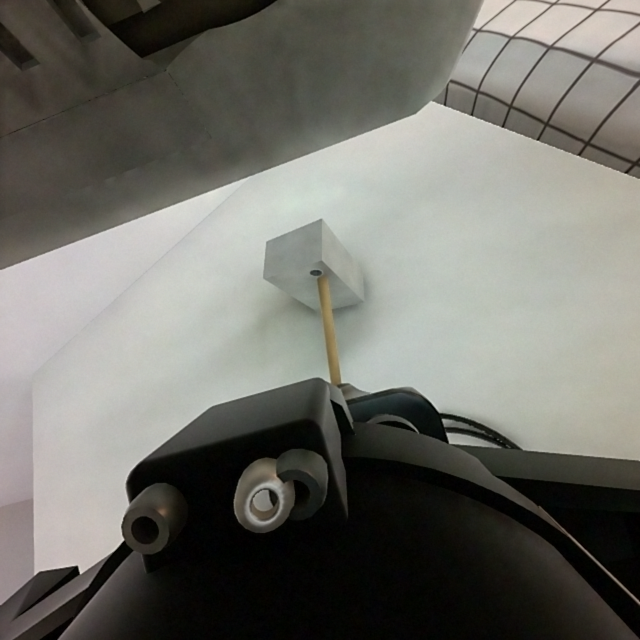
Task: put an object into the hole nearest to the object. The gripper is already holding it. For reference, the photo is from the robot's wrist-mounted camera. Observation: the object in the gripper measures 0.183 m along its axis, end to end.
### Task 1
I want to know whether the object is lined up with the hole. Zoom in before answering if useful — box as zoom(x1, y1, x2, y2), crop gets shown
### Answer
zoom(280, 240, 380, 340)
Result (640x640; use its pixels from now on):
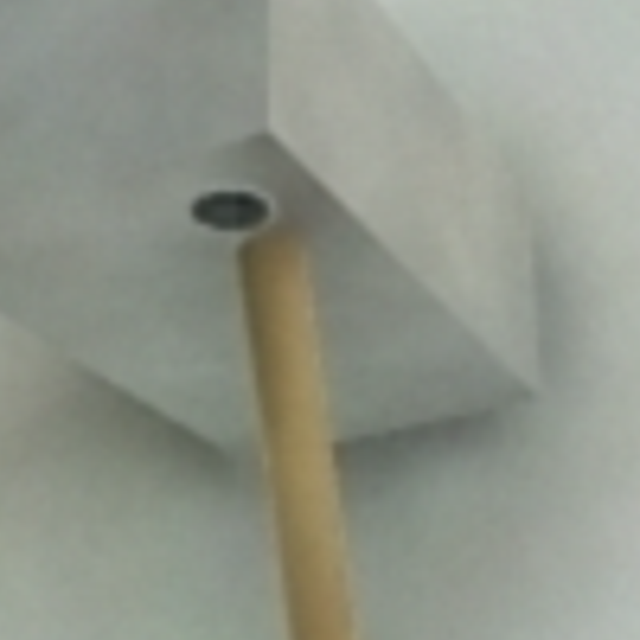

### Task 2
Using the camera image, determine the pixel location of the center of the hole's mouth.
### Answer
x=230, y=210

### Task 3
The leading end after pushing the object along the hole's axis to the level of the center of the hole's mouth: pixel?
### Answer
x=269, y=231

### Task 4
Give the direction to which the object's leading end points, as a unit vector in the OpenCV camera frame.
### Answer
[-0.12, -0.93, 0.34]

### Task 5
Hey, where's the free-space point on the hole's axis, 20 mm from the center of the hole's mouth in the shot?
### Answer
x=228, y=402

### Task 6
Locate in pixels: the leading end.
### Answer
x=269, y=249

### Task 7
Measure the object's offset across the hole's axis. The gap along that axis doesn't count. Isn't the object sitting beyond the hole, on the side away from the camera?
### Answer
Yes

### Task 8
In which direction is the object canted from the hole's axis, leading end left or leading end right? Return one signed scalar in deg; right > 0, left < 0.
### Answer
-7

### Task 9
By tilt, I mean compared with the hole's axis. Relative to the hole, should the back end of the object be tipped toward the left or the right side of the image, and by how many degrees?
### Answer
Toward the left side, 7 degrees
